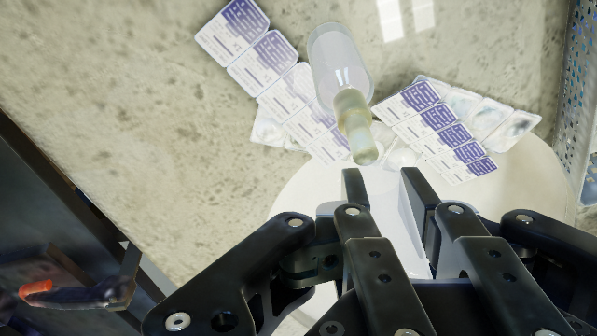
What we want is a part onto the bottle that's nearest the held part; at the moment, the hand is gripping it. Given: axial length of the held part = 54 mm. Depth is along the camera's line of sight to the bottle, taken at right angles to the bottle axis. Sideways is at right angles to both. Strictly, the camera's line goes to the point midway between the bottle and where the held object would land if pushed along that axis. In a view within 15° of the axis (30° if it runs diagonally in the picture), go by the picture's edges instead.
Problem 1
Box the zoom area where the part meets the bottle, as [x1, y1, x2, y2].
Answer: [320, 110, 460, 250]
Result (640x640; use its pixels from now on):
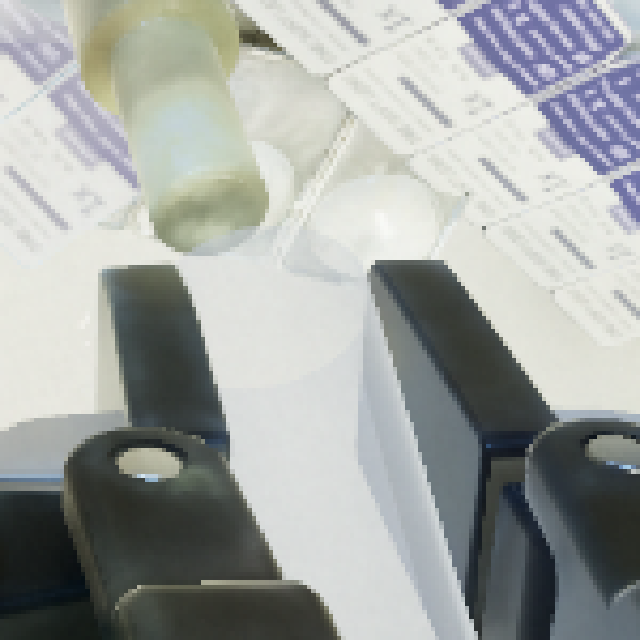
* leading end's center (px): [258, 310]
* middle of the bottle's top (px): [211, 216]
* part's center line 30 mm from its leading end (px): [317, 553]
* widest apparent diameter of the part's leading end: 227 px
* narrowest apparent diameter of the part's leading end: 159 px
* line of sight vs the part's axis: 44 degrees
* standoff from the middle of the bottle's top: 12.9 mm
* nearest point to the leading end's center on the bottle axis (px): [238, 301]
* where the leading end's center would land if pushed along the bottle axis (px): [230, 225]
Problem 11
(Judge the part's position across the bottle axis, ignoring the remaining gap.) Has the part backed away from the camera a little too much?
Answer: Yes
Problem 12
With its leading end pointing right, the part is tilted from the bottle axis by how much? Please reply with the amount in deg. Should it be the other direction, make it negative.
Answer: +3
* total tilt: 3 degrees
